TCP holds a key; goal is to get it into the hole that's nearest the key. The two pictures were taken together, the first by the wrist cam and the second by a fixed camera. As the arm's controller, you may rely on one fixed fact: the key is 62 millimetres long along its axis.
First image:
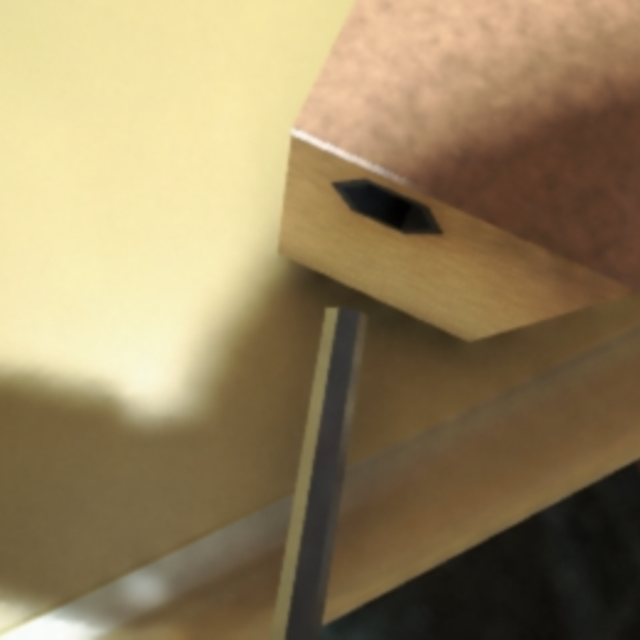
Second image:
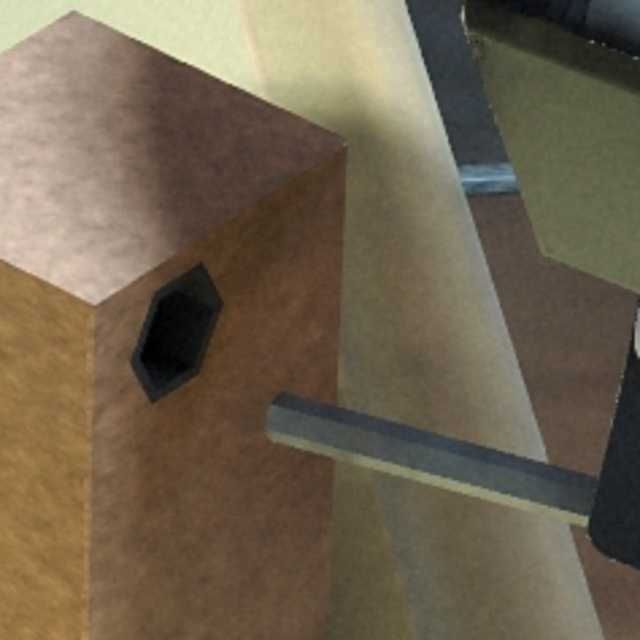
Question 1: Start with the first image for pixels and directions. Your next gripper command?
Swing the key's back end 14° left, pivoting on its leading end. Shift the key 4.2 mm towards the camera. Then push it straight in.
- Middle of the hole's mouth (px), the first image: [386, 208]
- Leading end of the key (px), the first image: [347, 311]
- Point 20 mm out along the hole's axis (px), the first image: [305, 394]
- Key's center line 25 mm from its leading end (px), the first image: [303, 582]
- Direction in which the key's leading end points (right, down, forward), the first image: [0.18, -0.92, 0.34]
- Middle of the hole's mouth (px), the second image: [176, 333]
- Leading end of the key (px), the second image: [275, 415]
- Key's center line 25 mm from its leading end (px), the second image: [538, 487]
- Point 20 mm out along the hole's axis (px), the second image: [354, 421]
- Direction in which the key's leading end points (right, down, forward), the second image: [-0.90, -0.25, 0.35]
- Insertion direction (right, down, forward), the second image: [-0.77, -0.39, 0.51]
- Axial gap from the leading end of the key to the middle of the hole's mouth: 10.7 mm
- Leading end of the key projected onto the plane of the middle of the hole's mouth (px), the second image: [181, 369]
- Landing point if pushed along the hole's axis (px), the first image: [386, 220]
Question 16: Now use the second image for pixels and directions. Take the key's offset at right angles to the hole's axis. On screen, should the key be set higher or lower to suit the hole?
higher
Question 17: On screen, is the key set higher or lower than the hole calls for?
lower
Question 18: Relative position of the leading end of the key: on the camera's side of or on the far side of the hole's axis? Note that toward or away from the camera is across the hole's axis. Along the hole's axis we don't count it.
Far side
